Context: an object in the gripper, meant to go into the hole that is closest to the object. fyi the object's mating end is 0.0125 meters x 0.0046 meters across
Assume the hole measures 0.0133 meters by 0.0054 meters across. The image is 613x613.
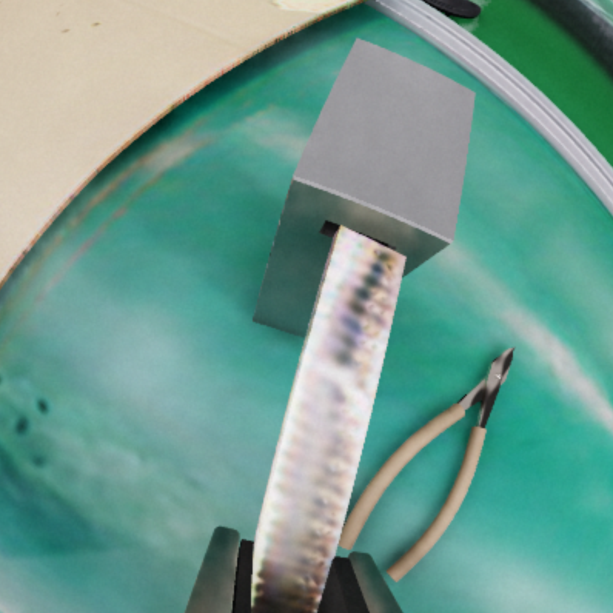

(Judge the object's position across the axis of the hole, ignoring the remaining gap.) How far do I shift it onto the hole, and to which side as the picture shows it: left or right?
2.3 mm to the left
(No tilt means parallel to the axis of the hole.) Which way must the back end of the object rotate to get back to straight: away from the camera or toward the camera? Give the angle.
Toward the camera, 4.5°
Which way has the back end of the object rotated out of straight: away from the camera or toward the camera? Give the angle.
Away from the camera, 4.5°
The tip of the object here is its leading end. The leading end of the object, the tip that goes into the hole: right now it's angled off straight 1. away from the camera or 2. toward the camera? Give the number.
2
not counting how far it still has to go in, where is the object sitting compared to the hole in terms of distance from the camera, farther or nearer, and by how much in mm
nearer, 3.3 mm
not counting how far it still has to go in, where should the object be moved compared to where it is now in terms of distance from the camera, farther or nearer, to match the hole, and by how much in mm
farther, 3.3 mm
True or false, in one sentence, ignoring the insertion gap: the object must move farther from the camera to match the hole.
True, it must move farther from the camera.
